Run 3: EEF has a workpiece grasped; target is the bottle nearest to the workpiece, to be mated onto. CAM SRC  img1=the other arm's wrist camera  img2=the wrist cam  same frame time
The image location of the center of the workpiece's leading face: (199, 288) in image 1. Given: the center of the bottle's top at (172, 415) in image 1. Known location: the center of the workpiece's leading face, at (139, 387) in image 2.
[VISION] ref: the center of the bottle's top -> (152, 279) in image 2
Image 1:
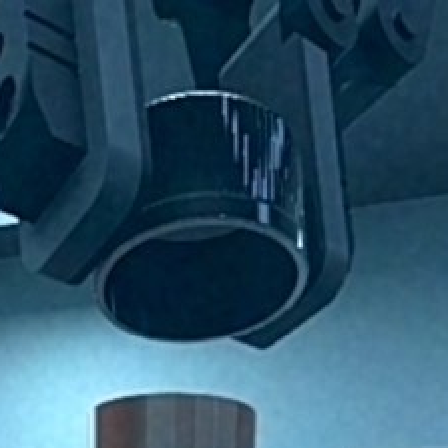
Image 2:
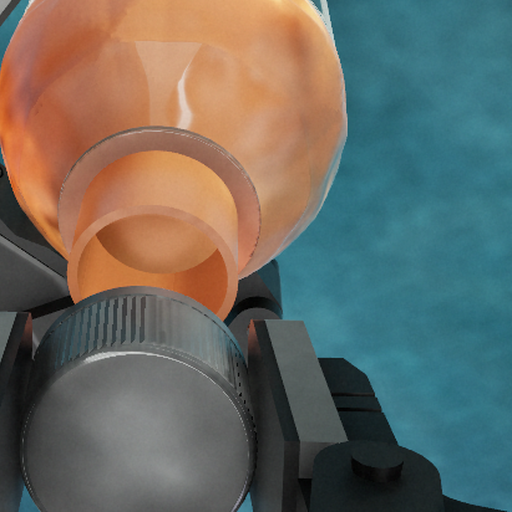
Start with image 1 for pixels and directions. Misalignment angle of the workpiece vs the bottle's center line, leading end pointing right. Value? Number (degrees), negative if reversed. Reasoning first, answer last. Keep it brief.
Leading end at (199, 288)
10 mm back along its center line: (195, 219)
If it were straight, that would be at (200, 212)
The difference has a component of 5.0 px left
At about 7.16 px/mm, that's 5.0 / 7.16 = 0.7 mm
Its rear end leans asin(0.7 / 10) = 4° that way, so its leading end points right
Answer: 4
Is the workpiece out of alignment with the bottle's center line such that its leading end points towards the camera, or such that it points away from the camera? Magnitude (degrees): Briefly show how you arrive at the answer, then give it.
Leading end at (199, 288)
10 mm back along its center line: (195, 219)
If it were straight, that would be at (200, 212)
The difference has a component of 6.1 px away from the camera
At about 3.44 px/mm, that's 6.1 / 3.44 = 1.8 mm
Its rear end leans asin(1.8 / 10) = 10° that way, so its leading end points towards the camera
Answer: 10° towards
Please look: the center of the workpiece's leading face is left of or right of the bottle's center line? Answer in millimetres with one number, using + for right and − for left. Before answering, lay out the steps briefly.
Leading end at (199, 288), bottle at (172, 415)
Gap along the axis ≈ 15.6 mm
Pushed straight on, it lands at (197, 405)
Its miss has a component of 25.3 px right
Scale that way ≈ 6.83 px/mm
Offset = 25.3 / 6.83 = 3.7 mm
Answer: 3.7
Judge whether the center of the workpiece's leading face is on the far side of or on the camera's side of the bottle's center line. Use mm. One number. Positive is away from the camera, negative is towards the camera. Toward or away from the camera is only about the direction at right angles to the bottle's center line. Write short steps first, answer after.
Image 1: leading end at (199, 288), bottle at (172, 415)
Image 2: leading end at (139, 387), bottle at (152, 279)
Let g be the gap along the axis, d the offset away from image 1's camera, and s the offset to the right in image 1
s ≈ 3.7 mm
In image 1 it looks 16.6 mm out along the axis: 0.97 g - 0.24 d = 16.6
In image 2 it looks -0.3 mm across the axis (right is positive): 0.57 d + 0.82 s = -0.3
Solving: g = 15.7 mm, d = -5.8 mm
Answer: -5.8
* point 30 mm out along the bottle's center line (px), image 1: (175, 199)
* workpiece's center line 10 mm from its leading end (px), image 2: (138, 425)
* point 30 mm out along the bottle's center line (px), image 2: (138, 417)
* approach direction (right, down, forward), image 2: [0.08, -0.38, 0.92]
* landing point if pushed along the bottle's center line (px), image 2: (146, 318)
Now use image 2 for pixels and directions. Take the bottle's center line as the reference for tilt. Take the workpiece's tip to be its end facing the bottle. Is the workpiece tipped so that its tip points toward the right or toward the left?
Its tip points toward the left.
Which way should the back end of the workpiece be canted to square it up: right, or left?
It should be canted left.
